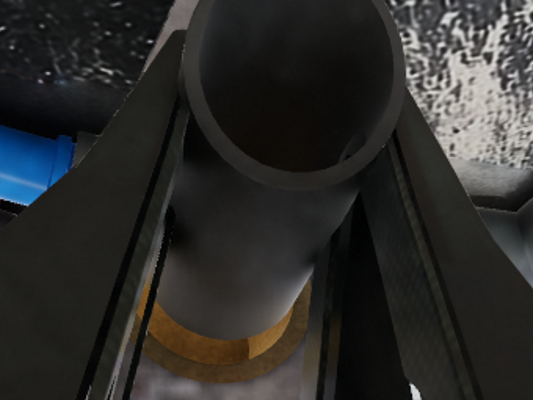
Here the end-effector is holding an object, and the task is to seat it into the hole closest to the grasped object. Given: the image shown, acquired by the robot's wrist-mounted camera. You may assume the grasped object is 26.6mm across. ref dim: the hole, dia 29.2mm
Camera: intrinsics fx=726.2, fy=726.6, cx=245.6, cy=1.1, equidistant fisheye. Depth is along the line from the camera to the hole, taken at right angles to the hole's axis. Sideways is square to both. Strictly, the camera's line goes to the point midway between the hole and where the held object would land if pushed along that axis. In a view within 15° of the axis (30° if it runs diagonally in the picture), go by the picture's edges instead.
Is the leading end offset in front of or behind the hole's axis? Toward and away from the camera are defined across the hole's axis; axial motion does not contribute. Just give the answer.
Behind

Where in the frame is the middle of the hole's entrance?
[213, 285]

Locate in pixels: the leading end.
[223, 269]

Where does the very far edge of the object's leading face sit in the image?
[253, 212]

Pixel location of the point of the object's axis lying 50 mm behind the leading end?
[292, 79]

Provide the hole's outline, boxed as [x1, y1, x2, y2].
[130, 214, 293, 364]

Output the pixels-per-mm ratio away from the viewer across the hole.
5.0

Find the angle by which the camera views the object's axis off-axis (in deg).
28°

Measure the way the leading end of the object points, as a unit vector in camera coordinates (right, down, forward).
[-0.19, 0.73, 0.66]

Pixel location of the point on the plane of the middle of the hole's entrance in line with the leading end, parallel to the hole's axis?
[218, 278]

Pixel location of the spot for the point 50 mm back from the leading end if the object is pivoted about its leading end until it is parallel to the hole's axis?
[318, 88]
